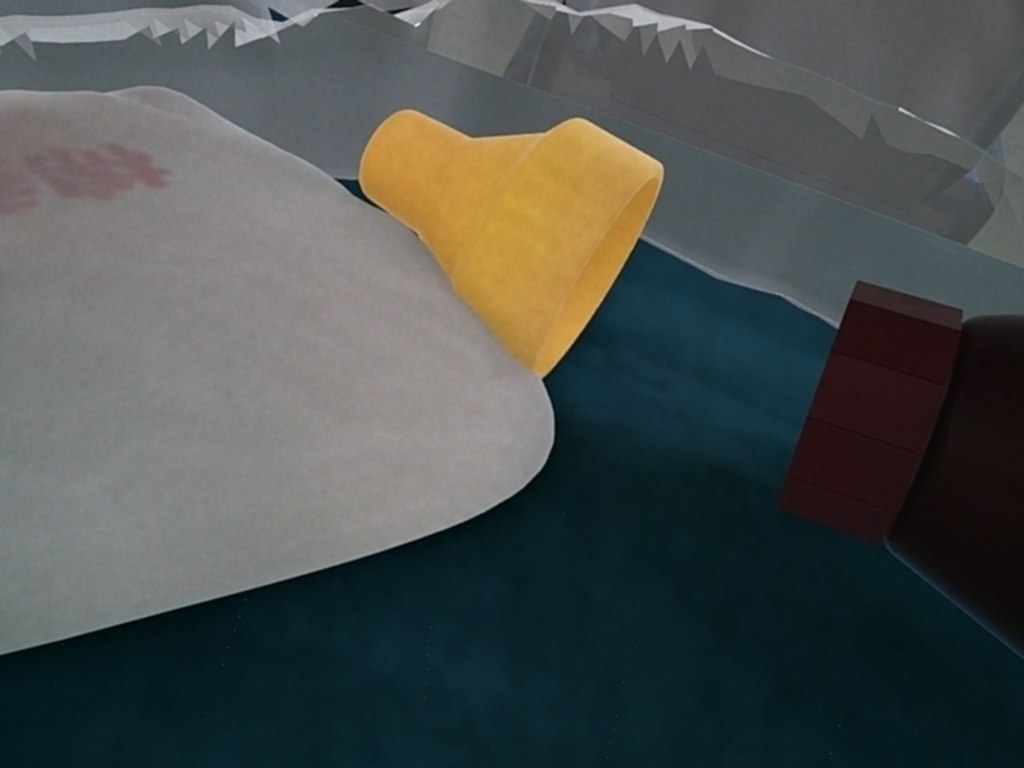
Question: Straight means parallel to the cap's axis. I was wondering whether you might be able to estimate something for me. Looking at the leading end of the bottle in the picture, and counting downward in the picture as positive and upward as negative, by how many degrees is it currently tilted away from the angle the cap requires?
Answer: +13°

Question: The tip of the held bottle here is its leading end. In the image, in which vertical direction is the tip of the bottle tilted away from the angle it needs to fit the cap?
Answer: Down

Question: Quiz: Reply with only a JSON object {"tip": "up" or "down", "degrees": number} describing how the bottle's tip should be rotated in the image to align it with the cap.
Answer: {"tip": "up", "degrees": 13}

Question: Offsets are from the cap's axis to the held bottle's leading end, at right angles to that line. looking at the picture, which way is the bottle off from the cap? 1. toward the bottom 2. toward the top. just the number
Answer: 2

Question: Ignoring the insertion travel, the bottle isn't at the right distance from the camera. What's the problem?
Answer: It's too close to the camera.

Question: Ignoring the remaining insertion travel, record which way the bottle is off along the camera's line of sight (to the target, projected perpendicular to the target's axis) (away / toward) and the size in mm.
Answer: Toward, 8.3 mm

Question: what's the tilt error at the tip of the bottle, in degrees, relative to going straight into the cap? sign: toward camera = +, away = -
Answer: -7°

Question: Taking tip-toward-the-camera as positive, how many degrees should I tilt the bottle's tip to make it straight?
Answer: 7 degrees

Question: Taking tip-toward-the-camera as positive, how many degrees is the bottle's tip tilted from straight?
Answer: -7 degrees
